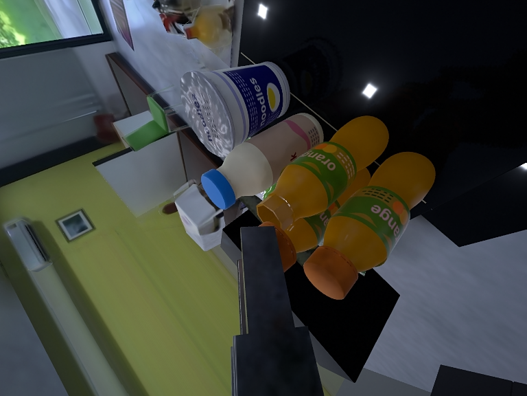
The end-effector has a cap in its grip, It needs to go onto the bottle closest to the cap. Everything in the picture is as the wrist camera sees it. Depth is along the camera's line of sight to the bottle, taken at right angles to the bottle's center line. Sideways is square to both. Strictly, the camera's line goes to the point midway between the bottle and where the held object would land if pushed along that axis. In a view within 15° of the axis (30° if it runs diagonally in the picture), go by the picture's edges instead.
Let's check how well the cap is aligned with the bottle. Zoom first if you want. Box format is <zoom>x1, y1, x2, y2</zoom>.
<zoom>220, 180, 340, 300</zoom>
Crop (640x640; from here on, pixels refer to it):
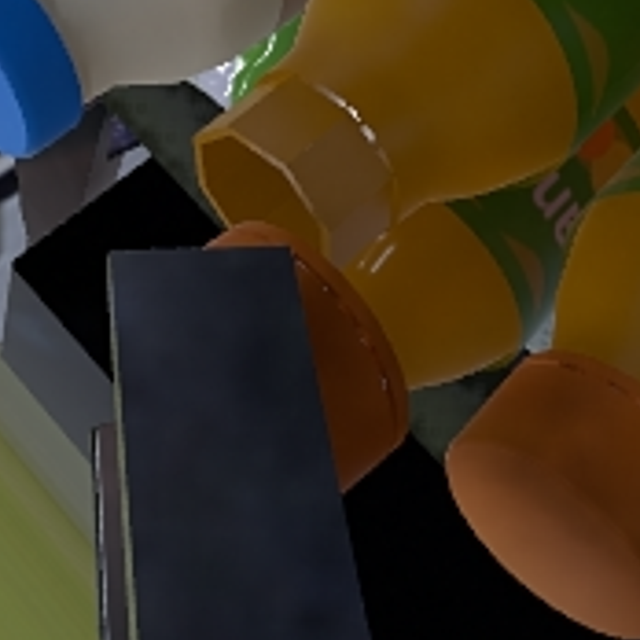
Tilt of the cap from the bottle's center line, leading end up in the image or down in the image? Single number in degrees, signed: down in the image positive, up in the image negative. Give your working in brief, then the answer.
Leading end at (310, 336)
10 mm back along its center line: (250, 382)
If it were straight, that would be at (253, 390)
The difference has a component of 8.4 px up in the image
At about 8.7 px/mm, that's 8.4 / 8.7 = 1.0 mm
Its tail end leans asin(1.0 / 10) = 6° that way, so its leading end points down in the image
Answer: +6
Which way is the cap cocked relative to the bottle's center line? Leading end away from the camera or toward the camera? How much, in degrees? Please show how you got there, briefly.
If it were straight, the cap would be seen about 67° from end-on
It's seen about 63° from end-on
Its tail end leans 67 - 63 = 4° toward the camera, so its leading end points away from the camera
Answer: Away, 4°
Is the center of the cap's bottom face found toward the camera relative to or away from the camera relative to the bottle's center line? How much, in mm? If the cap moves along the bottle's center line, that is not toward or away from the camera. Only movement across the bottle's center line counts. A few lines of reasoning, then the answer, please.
Leading end at (310, 336), bottle at (259, 207)
Gap along the axis ≈ 10.7 mm
Pushed straight on, it lands at (367, 282)
Its miss has a component of 31.1 px toward the camera
Scale that way ≈ 3.4 px/mm
Offset = 31.1 / 3.4 = 9.1 mm
Answer: Toward, 9.1 mm
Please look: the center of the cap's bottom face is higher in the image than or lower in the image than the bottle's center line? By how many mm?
Lower, 16.5 mm
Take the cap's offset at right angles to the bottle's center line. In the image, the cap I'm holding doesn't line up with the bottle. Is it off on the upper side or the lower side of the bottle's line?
lower
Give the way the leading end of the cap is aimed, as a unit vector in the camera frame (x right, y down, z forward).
[0.74, -0.43, 0.51]
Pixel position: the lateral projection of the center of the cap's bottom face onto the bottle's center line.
(203, 254)
